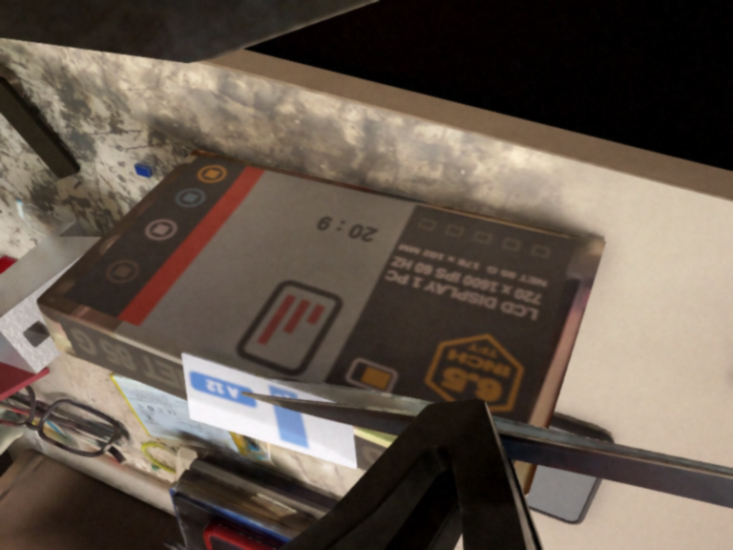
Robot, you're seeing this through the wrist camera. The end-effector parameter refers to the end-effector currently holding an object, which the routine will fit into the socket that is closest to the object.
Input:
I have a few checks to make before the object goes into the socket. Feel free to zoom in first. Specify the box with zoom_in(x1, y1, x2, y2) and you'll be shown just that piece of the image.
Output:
zoom_in(0, 130, 420, 550)
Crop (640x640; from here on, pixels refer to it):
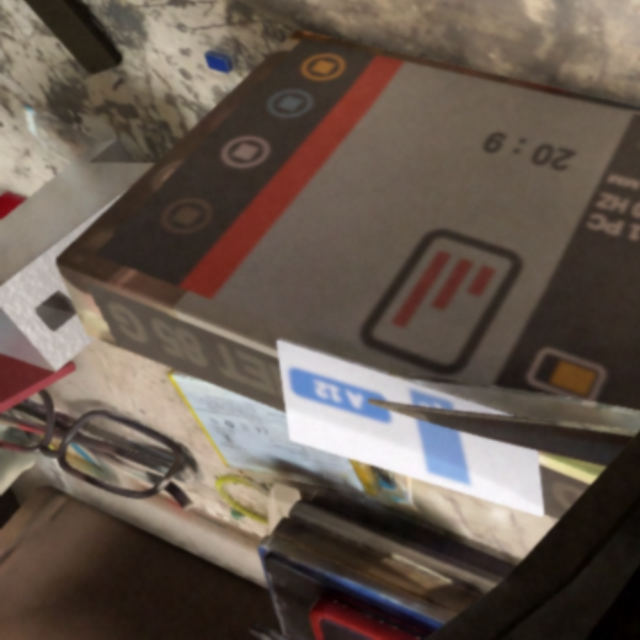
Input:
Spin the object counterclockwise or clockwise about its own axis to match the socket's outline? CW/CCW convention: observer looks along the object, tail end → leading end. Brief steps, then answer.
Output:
Across its leading end, its midline runs from [367, 402] to [390, 371]
Matched to the socket, that would run from [366, 401] to [391, 373]
So it's rolled about 7° counterclockwise
Final answer: clockwise
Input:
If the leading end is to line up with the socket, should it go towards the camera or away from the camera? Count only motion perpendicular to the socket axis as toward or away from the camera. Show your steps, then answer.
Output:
Leading end at [379, 387], socket at [56, 310]
Gap along the axis ≈ 151.1 mm
Pushed straight in, it lands at [69, 312]
Its miss has a component of 12.7 px away from the camera
Scale that way ≈ 3.38 px/mm
Offset = 12.7 / 3.38 = 3.8 mm
Final answer: towards
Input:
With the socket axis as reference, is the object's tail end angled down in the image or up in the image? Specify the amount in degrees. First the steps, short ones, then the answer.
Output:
Leading end at [379, 387]
50 mm back along its center line: [562, 426]
If it were straight, that would be at [561, 431]
The difference has a component of 5.0 px up in the image
At about 6.08 px/mm, that's 5.0 / 6.08 = 0.8 mm
Its tail end leans asin(0.8 / 50) = 1° that way, so its leading end points down in the image
Final answer: 1° up
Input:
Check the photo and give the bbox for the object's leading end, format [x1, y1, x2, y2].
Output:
[366, 371, 391, 403]
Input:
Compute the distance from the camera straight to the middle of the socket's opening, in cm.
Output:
34.5 cm
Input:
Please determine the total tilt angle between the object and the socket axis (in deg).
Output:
1
